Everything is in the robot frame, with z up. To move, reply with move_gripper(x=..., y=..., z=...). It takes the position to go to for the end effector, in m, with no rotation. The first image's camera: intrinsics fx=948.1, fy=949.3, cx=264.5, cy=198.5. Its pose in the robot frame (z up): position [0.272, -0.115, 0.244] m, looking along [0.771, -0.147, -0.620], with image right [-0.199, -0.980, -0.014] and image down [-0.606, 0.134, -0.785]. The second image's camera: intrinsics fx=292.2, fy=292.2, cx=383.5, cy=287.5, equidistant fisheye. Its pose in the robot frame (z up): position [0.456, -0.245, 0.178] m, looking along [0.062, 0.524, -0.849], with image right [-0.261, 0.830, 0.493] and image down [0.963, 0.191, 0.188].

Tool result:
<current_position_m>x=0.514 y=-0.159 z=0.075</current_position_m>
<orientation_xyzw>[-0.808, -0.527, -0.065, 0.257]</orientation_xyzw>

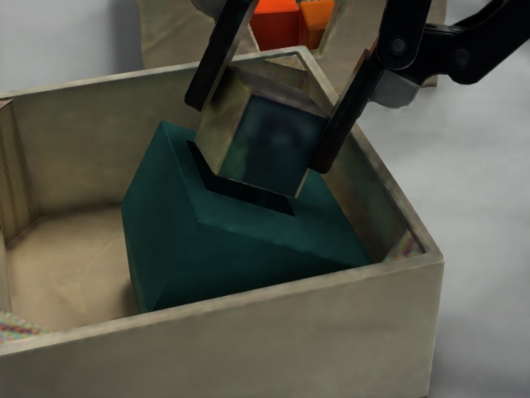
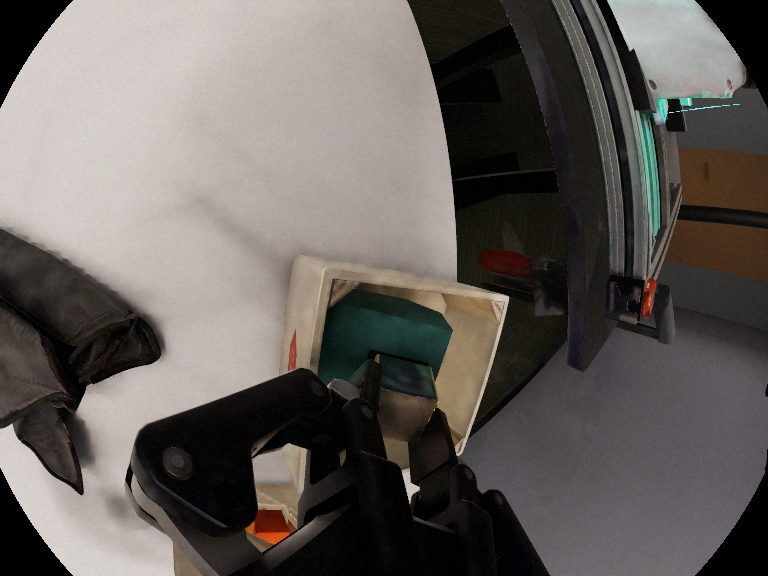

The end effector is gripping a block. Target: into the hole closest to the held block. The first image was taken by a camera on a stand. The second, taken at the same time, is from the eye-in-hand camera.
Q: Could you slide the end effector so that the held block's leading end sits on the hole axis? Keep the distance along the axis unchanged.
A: move_gripper(x=0.517, y=-0.160, z=0.074)
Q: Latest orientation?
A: [-0.808, -0.527, -0.065, 0.257]
